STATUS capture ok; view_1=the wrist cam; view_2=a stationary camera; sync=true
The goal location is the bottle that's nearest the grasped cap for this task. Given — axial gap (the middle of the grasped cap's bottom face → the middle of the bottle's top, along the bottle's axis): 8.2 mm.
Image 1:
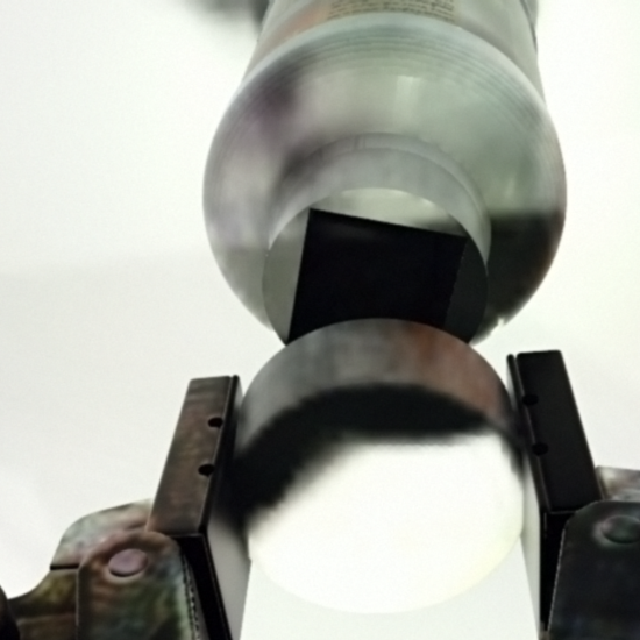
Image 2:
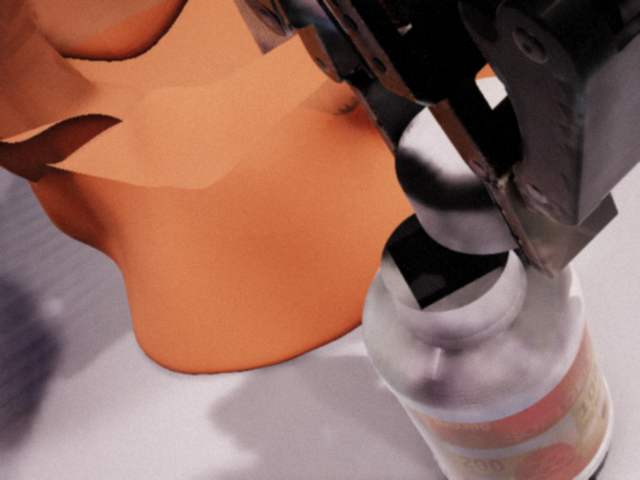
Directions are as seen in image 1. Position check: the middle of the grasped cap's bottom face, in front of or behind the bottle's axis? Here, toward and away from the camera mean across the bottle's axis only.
Behind

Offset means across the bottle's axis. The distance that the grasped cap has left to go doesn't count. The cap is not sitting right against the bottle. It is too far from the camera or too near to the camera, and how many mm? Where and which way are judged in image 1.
Too far from the camera, by 18.6 mm.

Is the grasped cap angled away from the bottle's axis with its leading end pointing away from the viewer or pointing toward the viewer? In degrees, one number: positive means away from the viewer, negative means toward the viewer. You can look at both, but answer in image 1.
+1

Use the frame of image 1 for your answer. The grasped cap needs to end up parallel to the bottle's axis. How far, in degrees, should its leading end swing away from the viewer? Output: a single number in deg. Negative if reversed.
-1

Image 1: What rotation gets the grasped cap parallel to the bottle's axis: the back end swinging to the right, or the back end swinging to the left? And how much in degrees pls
4 degrees left

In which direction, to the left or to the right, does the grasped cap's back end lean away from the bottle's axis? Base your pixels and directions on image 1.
Right
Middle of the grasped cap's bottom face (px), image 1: (375, 439)
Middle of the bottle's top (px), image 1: (373, 293)
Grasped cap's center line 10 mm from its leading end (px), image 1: (376, 483)
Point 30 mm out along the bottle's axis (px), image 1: (361, 425)
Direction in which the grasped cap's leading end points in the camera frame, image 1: [0.03, -0.60, 0.80]
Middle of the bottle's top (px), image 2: (443, 254)
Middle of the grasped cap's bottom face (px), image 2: (497, 184)
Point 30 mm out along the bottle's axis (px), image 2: (408, 177)
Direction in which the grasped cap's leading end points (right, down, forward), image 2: [0.39, 0.58, 0.71]
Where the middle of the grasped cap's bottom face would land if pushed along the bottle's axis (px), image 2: (504, 205)
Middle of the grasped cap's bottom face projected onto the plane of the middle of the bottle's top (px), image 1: (377, 404)
